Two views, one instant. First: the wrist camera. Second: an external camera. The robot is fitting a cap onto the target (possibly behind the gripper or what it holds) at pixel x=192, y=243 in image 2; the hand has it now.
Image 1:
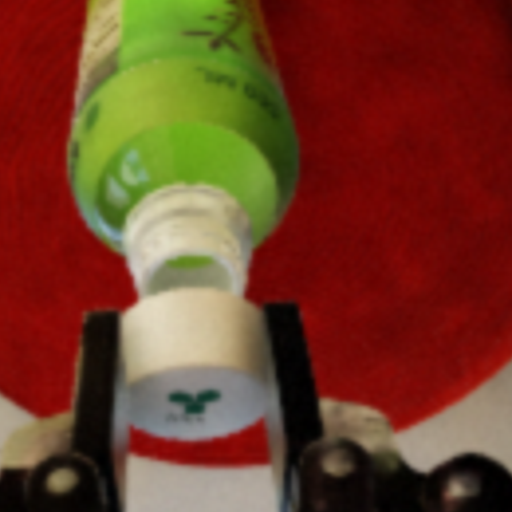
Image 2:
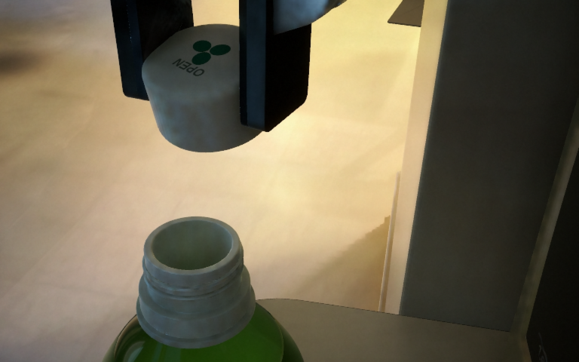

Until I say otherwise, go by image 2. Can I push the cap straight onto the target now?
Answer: No. Swing the cap's tail end 9° right and 13° to the far side, pivoting on its leading end. Move the cap 8.0 mm left and 12.3 mm to the near side. Then push it straight on.
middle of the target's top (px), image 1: (191, 290)
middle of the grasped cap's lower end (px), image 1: (191, 329)
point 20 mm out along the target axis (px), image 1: (194, 347)
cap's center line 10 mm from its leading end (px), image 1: (193, 372)
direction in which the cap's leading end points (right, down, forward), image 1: [0.00, -0.77, 0.64]
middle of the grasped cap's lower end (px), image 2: (217, 113)
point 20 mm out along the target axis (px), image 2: (187, 178)
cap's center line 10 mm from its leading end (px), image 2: (209, 81)
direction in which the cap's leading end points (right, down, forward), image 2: [0.10, 0.69, 0.72]
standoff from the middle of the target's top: 30.9 mm
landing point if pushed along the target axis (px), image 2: (221, 214)
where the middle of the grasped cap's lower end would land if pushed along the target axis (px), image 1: (186, 239)
